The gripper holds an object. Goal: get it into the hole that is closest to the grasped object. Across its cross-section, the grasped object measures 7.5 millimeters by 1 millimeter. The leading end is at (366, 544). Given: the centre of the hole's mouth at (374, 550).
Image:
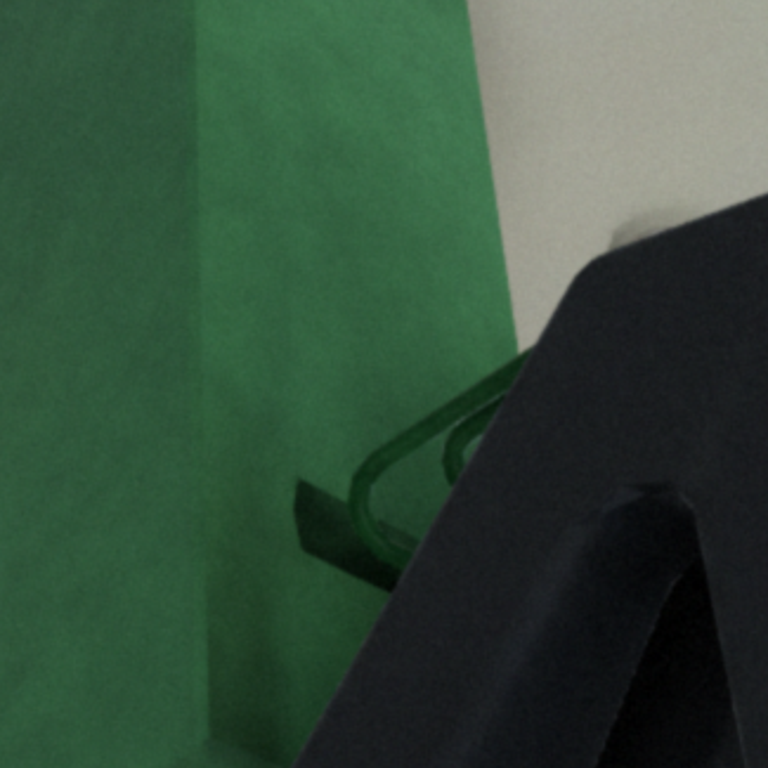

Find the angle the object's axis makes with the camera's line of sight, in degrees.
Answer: 59
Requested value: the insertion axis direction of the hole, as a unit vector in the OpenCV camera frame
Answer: [-0.76, 0.53, 0.38]
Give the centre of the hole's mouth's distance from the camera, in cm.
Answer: 11.3 cm
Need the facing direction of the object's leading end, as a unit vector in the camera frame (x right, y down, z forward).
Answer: [-0.78, 0.52, 0.34]
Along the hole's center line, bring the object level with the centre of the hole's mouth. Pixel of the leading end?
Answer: (330, 569)
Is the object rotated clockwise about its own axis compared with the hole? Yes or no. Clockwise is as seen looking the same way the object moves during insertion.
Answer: yes
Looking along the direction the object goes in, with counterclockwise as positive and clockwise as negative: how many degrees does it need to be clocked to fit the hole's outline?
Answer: 27°
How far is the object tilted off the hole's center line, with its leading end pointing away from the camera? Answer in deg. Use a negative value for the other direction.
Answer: -2
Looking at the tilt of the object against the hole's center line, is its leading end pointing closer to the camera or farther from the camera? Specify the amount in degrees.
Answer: 2° closer
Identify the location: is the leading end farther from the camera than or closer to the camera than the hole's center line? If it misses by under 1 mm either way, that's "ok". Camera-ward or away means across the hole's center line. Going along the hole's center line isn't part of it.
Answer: closer
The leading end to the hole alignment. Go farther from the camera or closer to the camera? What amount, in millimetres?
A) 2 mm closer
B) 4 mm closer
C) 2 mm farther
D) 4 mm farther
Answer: D
